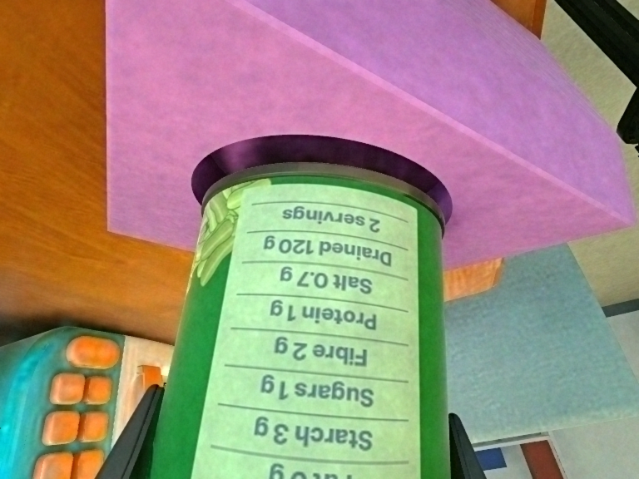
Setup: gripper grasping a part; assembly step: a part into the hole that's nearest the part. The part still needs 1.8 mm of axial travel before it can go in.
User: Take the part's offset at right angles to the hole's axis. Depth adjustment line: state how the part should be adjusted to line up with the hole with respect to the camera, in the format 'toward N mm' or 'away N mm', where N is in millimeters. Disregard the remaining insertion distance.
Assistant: toward 5.1 mm
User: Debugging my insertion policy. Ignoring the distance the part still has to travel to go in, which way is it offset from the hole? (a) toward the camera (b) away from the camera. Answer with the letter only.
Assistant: b
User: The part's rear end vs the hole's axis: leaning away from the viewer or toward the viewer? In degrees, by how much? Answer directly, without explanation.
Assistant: 0 deg
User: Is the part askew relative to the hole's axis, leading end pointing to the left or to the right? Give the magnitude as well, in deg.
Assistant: 1 deg left
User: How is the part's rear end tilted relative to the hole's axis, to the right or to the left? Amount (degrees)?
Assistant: 1 deg right
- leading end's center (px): (322, 226)
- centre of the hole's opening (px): (319, 213)
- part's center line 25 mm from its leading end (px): (314, 310)
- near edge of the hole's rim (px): (327, 136)
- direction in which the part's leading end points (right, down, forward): [0.09, -0.93, 0.35]
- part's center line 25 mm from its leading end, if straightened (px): (312, 310)
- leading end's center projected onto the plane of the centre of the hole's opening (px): (322, 220)
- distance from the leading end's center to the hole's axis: 5.2 mm
